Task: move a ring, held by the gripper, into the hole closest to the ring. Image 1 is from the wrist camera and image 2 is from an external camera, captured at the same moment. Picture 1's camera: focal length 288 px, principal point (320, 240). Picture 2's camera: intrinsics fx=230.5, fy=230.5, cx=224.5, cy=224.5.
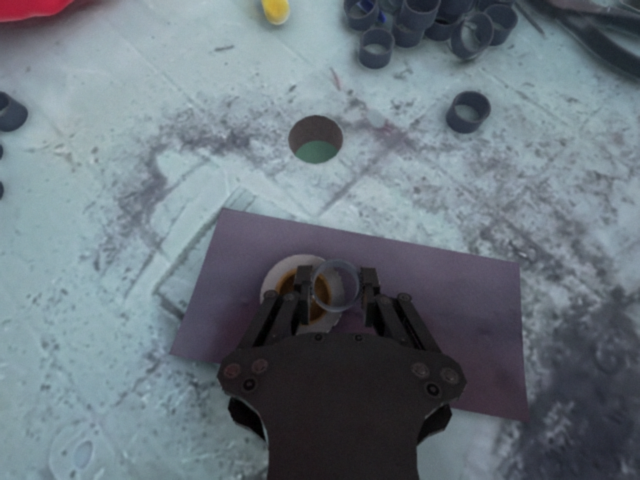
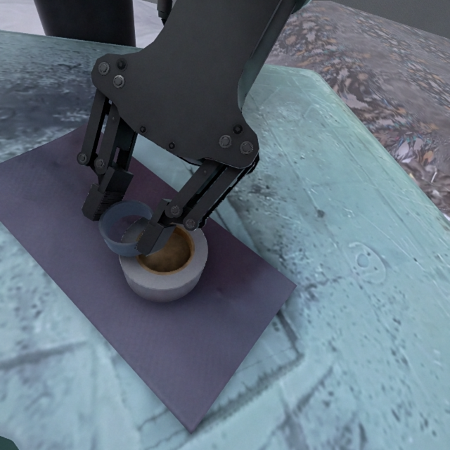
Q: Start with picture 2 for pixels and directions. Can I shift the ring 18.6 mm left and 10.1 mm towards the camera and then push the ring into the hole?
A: No. That move goes the wrong way. Swing the ring's rear end 3 degrees right and 3 degrees away from the camera, pivoting on its leading end. Shift the ring 18.6 mm right and 10.1 mm towards the camera. Then slide it straight in.
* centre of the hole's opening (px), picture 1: (302, 295)
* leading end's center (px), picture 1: (335, 287)
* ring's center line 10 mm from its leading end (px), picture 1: (335, 284)
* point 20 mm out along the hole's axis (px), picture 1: (299, 293)
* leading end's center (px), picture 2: (132, 233)
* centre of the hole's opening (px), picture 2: (165, 247)
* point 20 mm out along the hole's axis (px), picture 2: (166, 230)
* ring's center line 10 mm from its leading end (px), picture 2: (129, 225)
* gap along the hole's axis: 3.1 mm
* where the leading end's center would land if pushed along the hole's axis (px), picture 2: (132, 236)
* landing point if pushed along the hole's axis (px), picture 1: (335, 287)
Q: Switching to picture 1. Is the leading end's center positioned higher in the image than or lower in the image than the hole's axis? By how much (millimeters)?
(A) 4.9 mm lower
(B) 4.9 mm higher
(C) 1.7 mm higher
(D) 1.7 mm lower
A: B
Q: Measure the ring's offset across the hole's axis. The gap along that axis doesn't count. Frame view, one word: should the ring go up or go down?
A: down
